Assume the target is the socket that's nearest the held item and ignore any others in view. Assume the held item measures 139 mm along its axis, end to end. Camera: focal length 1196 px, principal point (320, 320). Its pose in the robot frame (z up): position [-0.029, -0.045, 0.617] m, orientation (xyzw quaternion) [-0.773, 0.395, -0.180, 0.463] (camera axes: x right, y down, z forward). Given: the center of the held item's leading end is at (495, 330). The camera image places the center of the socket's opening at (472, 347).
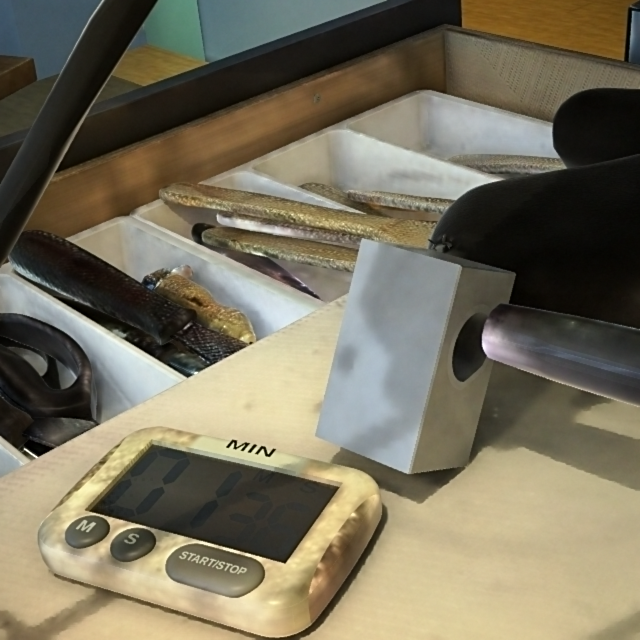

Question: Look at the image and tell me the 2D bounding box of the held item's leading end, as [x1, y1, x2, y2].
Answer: [480, 302, 510, 357]
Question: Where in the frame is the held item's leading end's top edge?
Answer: (503, 302)
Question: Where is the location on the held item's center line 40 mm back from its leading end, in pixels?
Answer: (633, 366)
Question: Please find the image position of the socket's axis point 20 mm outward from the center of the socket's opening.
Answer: (534, 367)
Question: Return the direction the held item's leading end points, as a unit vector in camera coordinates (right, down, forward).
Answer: [-0.78, -0.22, 0.59]
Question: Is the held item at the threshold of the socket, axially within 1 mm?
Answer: no
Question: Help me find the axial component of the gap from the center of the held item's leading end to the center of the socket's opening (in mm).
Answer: 9.0 mm
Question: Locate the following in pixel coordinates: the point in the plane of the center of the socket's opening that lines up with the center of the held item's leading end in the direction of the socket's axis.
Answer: (467, 321)
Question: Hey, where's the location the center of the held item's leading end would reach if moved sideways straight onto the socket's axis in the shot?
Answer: (499, 356)
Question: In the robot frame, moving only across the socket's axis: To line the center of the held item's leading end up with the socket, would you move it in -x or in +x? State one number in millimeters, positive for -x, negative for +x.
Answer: -2.0
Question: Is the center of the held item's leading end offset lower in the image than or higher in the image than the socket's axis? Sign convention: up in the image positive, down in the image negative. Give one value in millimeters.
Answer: 6.4
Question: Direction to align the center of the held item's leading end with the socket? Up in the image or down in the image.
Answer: down
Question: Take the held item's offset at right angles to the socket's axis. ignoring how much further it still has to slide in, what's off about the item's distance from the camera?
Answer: it's too close
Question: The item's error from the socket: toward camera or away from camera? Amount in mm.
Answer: Toward camera, 7.2 mm.
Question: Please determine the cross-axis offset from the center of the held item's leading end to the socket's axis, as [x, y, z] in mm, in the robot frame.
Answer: [2.0, 0.0, -9.5]
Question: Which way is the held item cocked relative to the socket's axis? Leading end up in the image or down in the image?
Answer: down
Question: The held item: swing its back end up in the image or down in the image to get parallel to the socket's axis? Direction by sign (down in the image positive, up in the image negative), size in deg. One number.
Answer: 2
